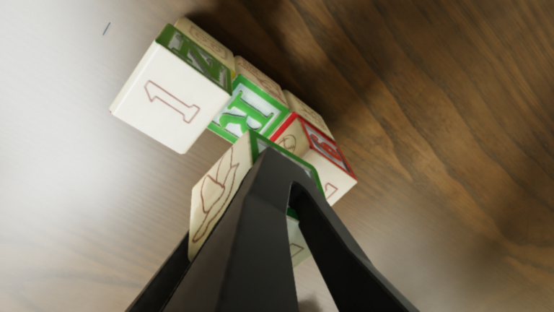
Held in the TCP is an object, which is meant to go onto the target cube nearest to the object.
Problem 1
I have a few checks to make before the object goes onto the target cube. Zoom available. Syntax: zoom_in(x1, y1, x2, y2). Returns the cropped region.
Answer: zoom_in(140, 0, 380, 240)
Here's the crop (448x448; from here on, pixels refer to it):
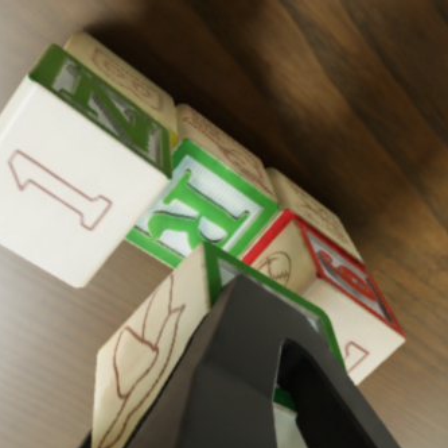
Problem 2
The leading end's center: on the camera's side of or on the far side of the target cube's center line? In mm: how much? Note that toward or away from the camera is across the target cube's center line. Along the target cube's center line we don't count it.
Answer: 0.5 mm to the camera's side
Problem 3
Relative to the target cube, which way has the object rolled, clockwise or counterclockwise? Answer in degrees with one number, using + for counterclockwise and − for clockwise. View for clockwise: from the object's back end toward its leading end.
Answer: -1
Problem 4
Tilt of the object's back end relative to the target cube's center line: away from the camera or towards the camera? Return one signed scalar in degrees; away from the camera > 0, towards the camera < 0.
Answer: 10
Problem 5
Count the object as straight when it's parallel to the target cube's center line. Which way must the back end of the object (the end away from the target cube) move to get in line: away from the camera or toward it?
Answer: Toward it
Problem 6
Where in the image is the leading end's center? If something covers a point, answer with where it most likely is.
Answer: [214, 328]
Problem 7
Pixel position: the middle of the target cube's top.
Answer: [198, 219]
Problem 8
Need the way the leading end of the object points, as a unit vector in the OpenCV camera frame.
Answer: [-0.14, -0.66, 0.74]
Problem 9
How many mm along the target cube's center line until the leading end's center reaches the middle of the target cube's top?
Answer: 46.7 mm
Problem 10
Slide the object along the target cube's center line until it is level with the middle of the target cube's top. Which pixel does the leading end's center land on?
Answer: [198, 217]
